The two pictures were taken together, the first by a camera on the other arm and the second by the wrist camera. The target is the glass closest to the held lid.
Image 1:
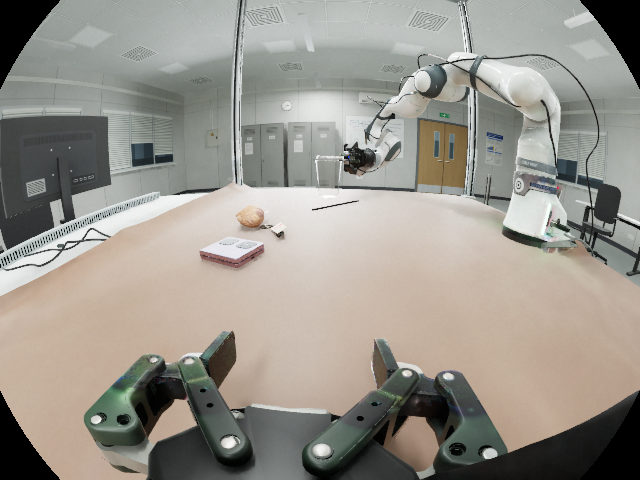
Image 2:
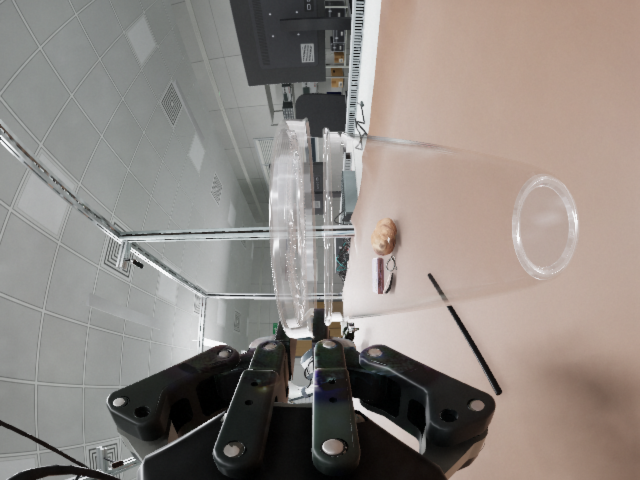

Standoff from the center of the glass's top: 4.8 mm
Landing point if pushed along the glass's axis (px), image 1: (330, 160)
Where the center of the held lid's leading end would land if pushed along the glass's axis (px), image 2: (323, 227)
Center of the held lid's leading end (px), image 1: (330, 159)
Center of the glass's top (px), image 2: (323, 227)
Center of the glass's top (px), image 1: (328, 160)
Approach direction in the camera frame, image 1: [0.00, 0.94, 0.34]
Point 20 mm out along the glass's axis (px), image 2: (283, 227)
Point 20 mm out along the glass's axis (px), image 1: (328, 154)
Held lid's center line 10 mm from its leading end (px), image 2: (291, 228)
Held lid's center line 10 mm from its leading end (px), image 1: (330, 156)
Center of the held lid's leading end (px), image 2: (312, 227)
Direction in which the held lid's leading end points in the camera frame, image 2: [1.00, -0.04, -0.02]

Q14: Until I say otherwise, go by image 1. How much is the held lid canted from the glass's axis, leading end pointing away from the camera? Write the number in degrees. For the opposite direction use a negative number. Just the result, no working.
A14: 1

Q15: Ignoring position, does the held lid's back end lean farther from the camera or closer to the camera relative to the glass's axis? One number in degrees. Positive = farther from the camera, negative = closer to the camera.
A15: -1
